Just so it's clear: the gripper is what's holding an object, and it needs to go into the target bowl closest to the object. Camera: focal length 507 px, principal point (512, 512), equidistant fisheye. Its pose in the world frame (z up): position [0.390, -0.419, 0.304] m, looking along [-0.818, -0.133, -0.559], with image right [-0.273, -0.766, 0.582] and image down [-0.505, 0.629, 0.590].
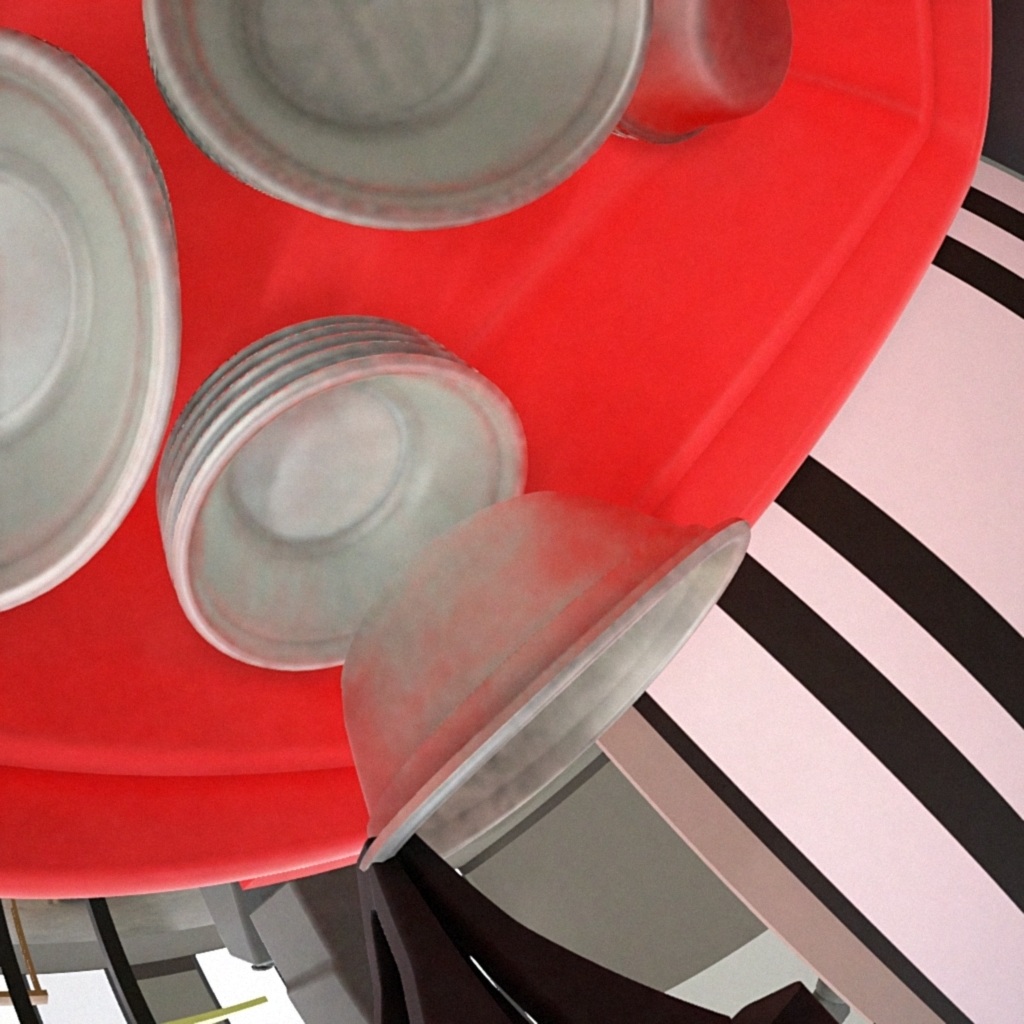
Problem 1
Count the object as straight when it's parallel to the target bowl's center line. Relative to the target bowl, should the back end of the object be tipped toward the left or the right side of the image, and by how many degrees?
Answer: Toward the left side, 4.4 degrees
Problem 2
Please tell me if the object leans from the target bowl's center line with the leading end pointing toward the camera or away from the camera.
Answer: toward
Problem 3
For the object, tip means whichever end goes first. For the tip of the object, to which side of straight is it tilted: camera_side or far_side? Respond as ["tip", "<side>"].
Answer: ["tip", "camera_side"]
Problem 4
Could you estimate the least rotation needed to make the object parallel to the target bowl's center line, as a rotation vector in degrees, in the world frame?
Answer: [-4, 5, 0]
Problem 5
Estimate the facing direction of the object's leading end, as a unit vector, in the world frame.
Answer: [0.08, 0.07, -0.99]
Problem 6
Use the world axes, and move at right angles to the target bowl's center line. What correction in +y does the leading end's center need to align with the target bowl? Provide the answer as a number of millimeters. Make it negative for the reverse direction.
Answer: 13.5
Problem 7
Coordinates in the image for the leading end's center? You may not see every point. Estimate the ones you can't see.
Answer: (463, 605)
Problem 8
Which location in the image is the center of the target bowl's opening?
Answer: (372, 543)
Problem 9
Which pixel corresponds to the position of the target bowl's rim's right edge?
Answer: (516, 444)
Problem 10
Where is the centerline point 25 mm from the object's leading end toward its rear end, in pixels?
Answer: (514, 658)
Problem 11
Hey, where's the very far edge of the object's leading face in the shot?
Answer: (488, 645)
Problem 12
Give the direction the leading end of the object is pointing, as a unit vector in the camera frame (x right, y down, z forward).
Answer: [-0.65, -0.59, 0.48]
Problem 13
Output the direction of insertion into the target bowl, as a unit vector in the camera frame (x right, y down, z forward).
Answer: [-0.58, -0.59, 0.56]
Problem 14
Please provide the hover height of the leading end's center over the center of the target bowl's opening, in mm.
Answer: 44.2 mm
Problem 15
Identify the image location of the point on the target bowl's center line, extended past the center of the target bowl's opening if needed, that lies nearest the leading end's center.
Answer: (430, 629)
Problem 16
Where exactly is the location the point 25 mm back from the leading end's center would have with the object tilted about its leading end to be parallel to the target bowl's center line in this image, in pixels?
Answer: (508, 661)
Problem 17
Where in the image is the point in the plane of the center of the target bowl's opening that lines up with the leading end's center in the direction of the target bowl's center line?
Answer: (401, 523)
